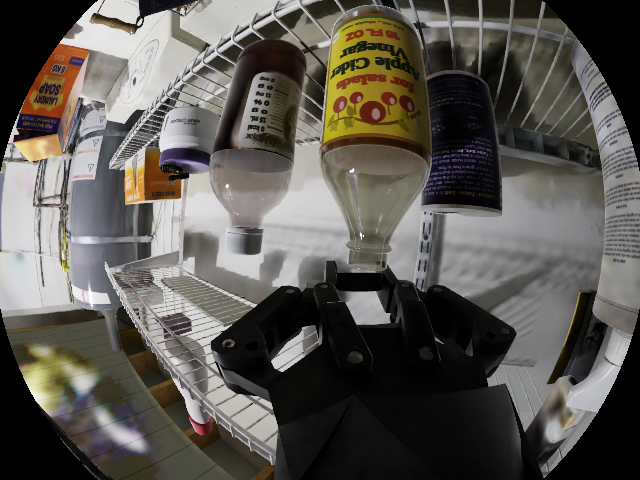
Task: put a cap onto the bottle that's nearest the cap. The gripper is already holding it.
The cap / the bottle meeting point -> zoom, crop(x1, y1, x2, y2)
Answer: crop(320, 220, 420, 320)
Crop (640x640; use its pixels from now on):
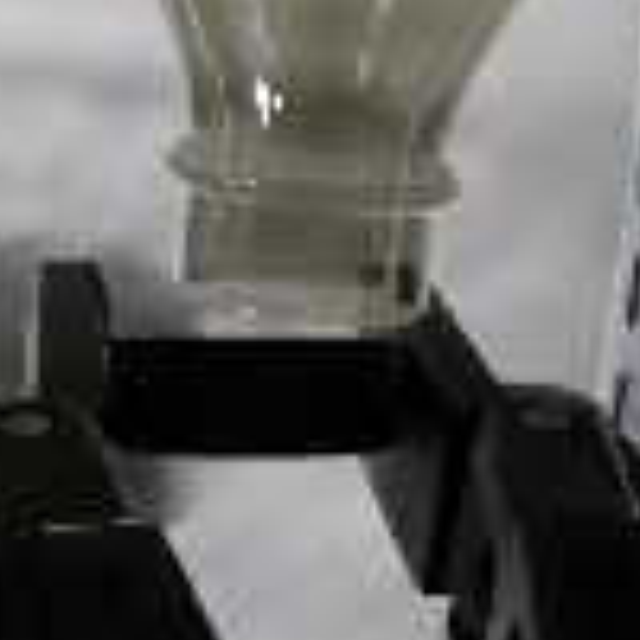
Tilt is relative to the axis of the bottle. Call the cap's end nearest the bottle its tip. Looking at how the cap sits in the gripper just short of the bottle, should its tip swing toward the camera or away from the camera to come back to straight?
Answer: Its tip should swing 13° toward the camera.
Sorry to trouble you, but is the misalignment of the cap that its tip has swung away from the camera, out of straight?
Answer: Yes
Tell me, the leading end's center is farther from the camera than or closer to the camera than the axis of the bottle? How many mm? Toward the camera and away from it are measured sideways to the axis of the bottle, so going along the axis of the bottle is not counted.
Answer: Can't tell exactly from this view: probably between 0 mm and 16 mm farther. I'd look again from closer, or from another side.
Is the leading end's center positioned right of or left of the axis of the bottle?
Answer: Left
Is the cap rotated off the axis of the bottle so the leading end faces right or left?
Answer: Left
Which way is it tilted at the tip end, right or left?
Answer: left
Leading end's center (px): [254, 339]
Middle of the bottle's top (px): [298, 302]
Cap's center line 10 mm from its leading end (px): [253, 435]
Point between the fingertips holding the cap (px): [226, 334]
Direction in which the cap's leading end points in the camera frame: [0.02, -0.99, 0.17]
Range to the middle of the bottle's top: 14.0 cm
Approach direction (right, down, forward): [0.09, -0.99, -0.07]
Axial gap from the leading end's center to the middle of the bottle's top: 6 mm
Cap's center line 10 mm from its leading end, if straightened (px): [242, 432]
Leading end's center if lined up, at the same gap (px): [290, 364]
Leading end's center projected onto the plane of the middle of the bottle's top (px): [261, 281]
